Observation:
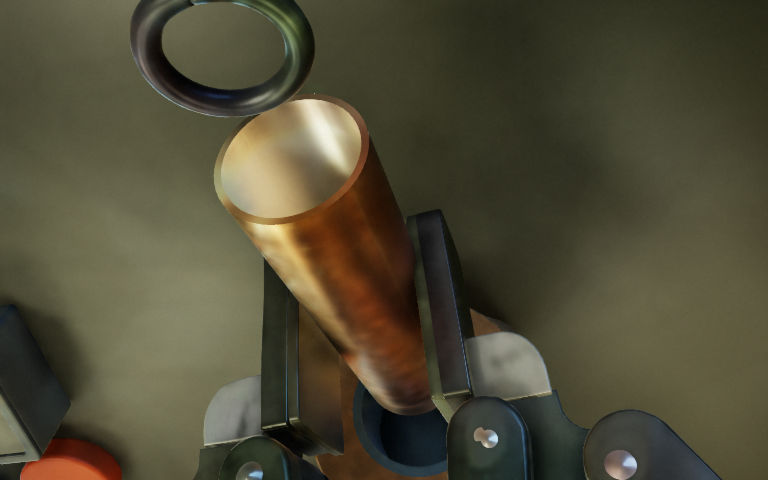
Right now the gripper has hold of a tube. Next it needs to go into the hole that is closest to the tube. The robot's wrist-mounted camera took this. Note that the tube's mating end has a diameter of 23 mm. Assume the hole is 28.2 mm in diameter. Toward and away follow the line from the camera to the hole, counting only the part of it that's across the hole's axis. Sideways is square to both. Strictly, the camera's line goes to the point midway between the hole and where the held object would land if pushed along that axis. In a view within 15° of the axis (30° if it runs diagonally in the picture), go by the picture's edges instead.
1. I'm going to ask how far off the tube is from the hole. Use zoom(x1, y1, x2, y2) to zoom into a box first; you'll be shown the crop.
zoom(200, 50, 630, 480)
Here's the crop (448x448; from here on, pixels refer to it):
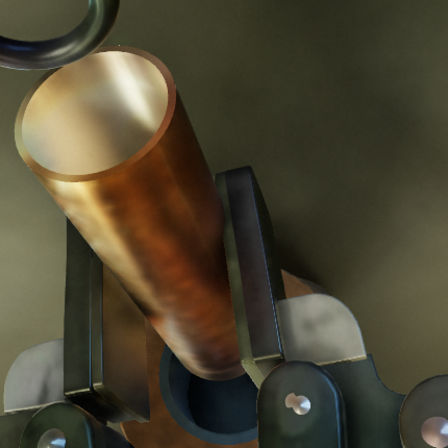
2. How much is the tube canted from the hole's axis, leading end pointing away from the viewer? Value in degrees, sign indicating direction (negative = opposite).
-4
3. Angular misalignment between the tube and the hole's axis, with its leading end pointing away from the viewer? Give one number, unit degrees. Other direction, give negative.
-4
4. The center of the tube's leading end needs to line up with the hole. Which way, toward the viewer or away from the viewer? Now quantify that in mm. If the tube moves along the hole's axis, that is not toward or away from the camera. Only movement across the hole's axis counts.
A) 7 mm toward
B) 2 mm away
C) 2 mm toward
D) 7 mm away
A
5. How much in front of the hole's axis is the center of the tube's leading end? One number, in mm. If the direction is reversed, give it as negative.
-7
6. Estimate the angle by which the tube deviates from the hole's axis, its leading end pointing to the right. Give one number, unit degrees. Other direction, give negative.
0
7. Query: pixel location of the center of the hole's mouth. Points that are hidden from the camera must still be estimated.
(227,370)
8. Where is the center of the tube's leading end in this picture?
(221,331)
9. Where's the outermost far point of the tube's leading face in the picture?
(198,293)
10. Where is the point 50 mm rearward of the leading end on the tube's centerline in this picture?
(161,227)
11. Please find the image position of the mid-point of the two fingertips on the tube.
(171,205)
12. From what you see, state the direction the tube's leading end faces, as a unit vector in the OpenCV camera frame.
[0.24, 0.51, 0.82]
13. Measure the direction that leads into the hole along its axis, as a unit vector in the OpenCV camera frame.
[0.20, 0.46, 0.86]
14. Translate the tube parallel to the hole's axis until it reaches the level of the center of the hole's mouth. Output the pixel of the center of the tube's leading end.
(224,337)
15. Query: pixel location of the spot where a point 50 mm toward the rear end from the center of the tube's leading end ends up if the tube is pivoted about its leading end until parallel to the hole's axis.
(171,243)
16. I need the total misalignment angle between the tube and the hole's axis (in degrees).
4°
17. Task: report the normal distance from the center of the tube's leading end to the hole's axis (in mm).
8 mm
